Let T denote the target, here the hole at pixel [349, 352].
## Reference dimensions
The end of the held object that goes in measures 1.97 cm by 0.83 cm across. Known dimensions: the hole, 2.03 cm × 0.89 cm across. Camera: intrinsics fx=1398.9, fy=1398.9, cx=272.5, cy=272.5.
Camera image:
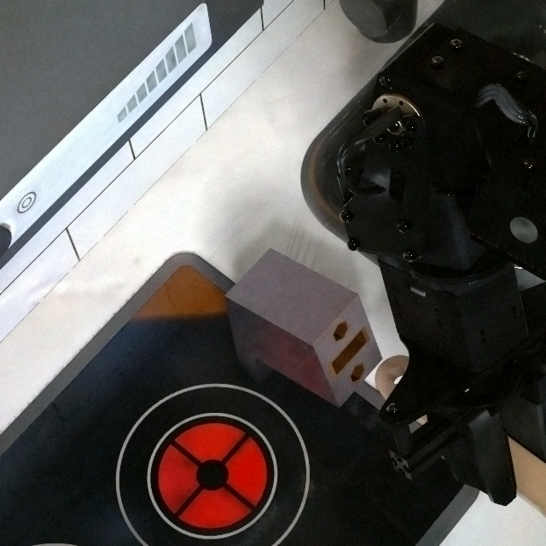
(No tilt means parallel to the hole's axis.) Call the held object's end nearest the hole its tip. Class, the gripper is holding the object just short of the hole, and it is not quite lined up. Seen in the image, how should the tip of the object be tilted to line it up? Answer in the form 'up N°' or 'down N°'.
down 7°
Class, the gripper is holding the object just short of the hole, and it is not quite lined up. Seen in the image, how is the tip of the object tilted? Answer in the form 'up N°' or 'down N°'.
up 7°
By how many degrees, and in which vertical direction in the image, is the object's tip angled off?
7° up
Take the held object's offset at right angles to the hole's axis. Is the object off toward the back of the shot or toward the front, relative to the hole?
Toward the back
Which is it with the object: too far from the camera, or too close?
Too far from the camera, 7.4 mm.
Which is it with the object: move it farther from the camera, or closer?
Move it closer to the camera, 7.4 mm.
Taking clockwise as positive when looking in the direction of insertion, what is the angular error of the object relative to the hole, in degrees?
-8°
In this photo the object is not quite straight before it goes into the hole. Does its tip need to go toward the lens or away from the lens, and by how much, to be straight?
Toward the lens, 2°
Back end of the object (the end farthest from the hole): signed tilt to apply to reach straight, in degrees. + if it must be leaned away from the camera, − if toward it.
2°
